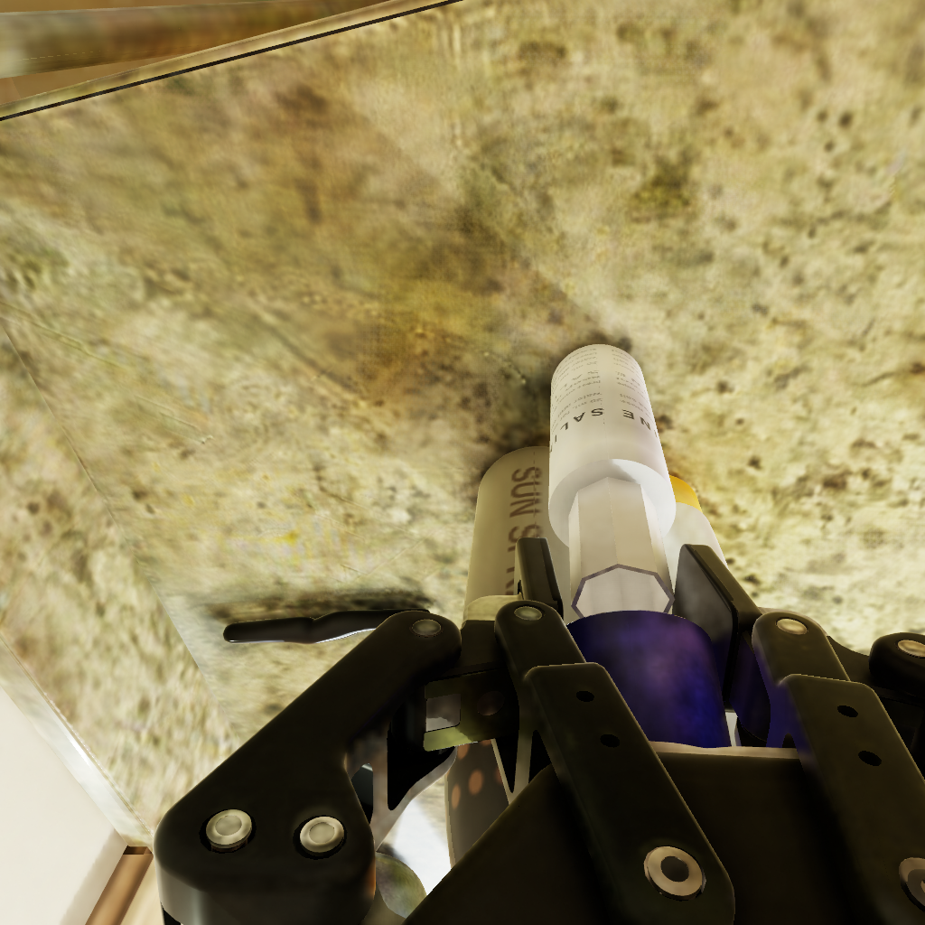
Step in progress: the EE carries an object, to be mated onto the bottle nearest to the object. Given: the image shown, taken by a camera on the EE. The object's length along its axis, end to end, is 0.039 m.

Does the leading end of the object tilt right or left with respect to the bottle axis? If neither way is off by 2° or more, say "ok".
ok
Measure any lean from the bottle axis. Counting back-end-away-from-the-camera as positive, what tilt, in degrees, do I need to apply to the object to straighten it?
-15 degrees
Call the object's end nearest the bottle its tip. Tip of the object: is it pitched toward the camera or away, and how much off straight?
Toward, 15°
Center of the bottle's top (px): (621, 602)
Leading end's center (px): (626, 650)
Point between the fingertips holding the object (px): (608, 574)
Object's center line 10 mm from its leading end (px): (631, 695)
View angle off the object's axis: 63°
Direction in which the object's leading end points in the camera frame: [0.06, -0.73, 0.68]
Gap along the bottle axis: 14.4 mm
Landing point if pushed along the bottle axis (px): (621, 604)
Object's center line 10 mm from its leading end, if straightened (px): (631, 687)
